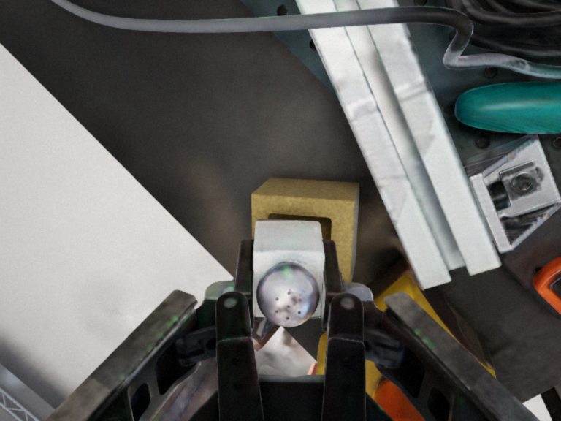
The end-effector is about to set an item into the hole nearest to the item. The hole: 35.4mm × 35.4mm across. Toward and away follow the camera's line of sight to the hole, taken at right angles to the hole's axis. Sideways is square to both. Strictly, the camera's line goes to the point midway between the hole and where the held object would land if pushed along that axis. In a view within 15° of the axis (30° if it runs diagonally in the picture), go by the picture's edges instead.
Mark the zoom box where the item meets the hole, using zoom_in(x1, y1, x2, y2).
zoom_in(160, 180, 370, 390)
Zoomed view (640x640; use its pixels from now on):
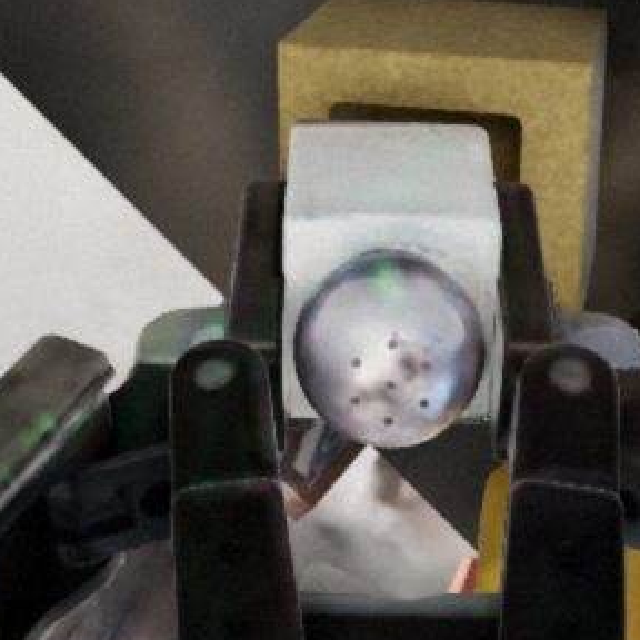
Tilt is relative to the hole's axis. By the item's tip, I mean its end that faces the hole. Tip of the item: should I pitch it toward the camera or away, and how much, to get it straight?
Toward, 13°
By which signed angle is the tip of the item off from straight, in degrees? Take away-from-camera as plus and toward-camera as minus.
+13°
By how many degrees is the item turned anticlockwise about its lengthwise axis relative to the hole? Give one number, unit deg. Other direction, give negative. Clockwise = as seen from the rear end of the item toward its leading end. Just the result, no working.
-1
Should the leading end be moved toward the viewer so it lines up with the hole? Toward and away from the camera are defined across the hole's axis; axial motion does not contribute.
yes
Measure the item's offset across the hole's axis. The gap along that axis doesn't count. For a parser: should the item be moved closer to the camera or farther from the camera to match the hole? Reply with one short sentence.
It should be moved closer to the camera.
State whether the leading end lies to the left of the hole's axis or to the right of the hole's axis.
left
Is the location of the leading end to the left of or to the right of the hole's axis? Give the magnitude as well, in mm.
left, 4.5 mm
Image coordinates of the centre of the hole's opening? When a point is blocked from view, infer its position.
(422, 199)
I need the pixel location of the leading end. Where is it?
(385, 215)
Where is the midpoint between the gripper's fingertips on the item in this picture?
(387, 229)
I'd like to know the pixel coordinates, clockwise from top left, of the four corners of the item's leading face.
(292, 116), (487, 124), (476, 312), (285, 303)
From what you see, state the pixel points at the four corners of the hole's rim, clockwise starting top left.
(328, 100), (522, 115), (515, 297), (330, 277)
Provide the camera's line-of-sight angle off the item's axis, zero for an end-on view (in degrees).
15 degrees
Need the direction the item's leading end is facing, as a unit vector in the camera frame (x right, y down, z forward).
[0.01, -0.16, 0.99]
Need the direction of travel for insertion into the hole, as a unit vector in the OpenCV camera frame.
[0.24, -0.29, 0.93]
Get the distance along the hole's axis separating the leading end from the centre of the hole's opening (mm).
7.4 mm
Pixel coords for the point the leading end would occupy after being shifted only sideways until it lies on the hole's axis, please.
(414, 215)
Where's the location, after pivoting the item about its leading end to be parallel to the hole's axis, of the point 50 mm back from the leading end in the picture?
(306, 347)
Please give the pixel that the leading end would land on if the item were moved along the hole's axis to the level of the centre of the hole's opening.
(394, 200)
